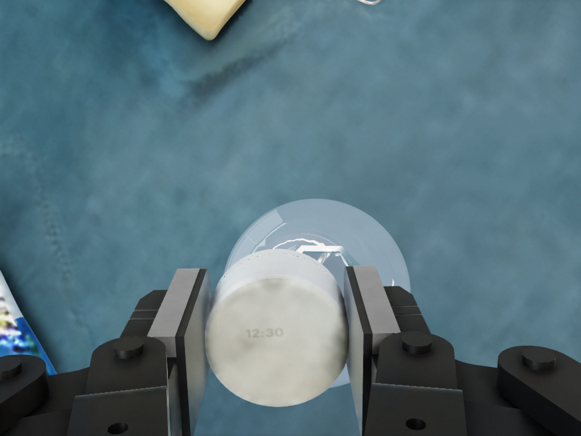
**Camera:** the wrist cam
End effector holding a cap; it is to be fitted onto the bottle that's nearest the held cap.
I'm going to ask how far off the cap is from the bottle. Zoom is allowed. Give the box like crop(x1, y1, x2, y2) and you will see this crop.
crop(170, 166, 440, 436)
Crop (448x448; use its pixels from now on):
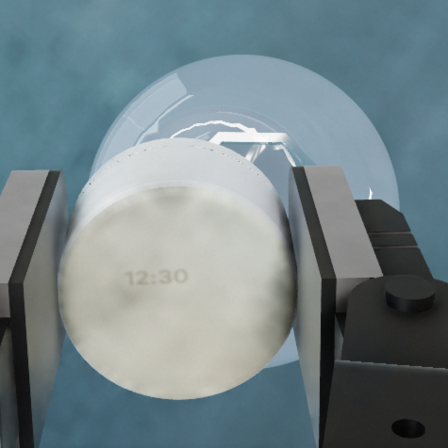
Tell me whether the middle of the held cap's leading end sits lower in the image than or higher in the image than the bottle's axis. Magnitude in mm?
3.5 mm lower
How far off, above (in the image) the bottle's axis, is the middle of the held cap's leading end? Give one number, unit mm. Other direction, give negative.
-3.5
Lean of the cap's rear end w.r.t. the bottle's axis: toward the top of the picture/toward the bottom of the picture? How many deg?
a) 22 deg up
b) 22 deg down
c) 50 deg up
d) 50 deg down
b
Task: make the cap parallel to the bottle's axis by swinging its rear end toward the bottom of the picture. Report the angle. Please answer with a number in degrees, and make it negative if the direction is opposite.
-22
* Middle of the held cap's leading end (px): (179, 240)
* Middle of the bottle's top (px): (251, 213)
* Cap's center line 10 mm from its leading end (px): (178, 271)
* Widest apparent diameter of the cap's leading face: 221 px
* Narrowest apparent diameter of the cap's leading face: 201 px
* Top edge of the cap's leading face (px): (178, 136)
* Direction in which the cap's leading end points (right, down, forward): [0.00, -0.30, 0.95]
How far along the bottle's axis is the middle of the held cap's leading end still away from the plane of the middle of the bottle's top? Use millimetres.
Unclear from nearly end-on: about 0 to 16 mm. A look from the side would settle it.
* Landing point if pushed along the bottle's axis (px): (180, 236)
